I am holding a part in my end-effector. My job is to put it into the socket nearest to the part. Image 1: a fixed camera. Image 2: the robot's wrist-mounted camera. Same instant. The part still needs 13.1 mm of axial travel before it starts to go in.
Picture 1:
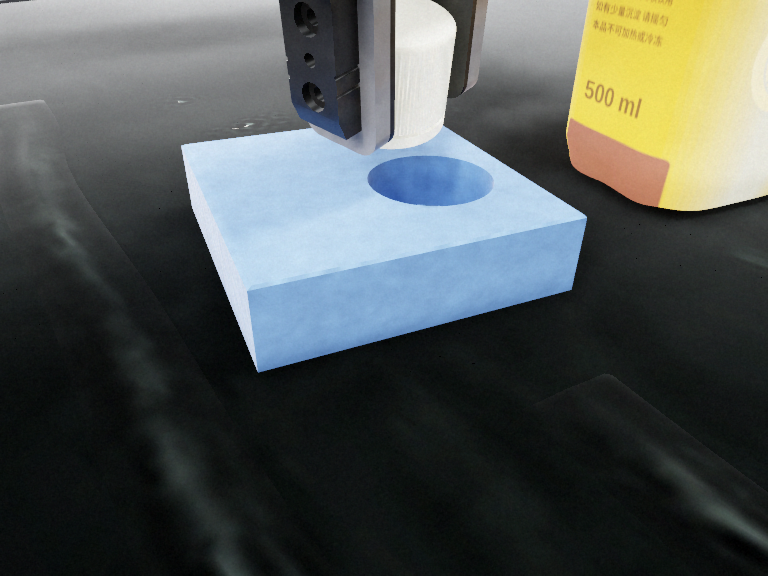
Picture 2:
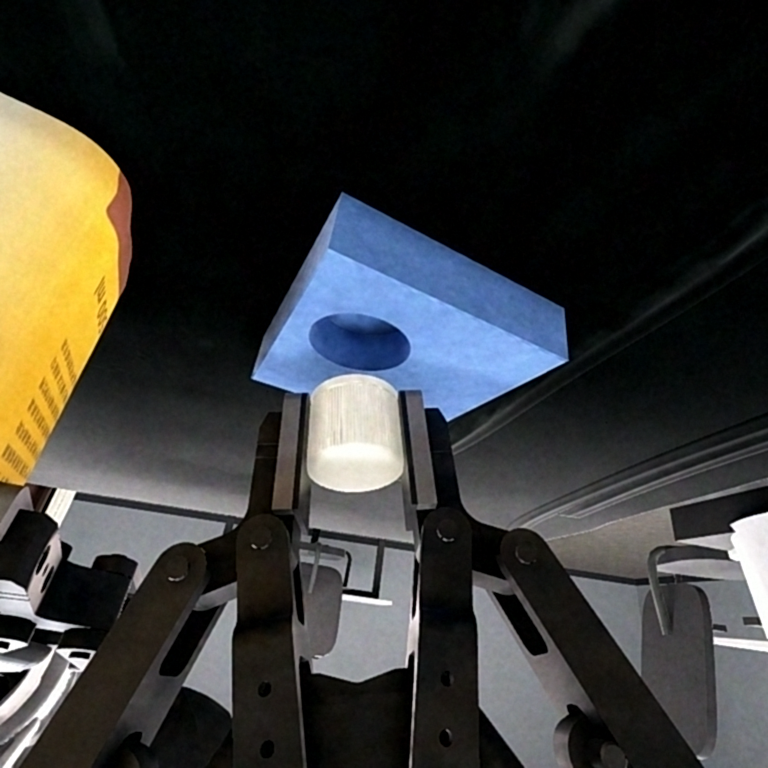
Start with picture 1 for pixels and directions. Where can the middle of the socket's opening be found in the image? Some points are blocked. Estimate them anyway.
(430, 178)

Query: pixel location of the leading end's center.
(386, 115)

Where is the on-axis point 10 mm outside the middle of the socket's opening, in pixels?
(432, 140)

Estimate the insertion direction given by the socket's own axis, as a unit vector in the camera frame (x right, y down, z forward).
[-0.01, 0.84, 0.55]

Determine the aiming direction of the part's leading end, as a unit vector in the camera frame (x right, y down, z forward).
[-0.05, 0.66, 0.75]

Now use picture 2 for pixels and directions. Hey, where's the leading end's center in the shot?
(354, 402)

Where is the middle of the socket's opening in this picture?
(359, 345)

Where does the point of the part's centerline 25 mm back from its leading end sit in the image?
(356, 470)

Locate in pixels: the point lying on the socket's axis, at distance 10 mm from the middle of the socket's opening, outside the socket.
(354, 372)

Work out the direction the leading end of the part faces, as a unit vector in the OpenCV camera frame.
[-0.06, -0.78, 0.63]

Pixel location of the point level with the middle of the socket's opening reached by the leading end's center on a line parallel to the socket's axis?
(360, 368)

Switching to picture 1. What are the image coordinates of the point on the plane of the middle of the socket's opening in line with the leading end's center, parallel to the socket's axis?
(386, 164)

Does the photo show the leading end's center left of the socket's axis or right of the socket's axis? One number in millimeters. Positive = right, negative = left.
-11.7

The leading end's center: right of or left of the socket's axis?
Left

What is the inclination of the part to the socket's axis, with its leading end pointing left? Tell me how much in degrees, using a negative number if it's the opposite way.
3

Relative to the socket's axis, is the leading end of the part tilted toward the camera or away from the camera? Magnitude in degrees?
Away, 15°

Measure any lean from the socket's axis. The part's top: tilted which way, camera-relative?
Toward the camera.

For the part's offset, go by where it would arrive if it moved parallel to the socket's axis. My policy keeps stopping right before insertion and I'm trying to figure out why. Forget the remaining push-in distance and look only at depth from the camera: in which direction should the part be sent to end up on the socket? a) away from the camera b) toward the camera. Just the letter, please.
b

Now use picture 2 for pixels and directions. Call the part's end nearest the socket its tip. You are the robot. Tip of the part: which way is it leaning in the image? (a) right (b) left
b
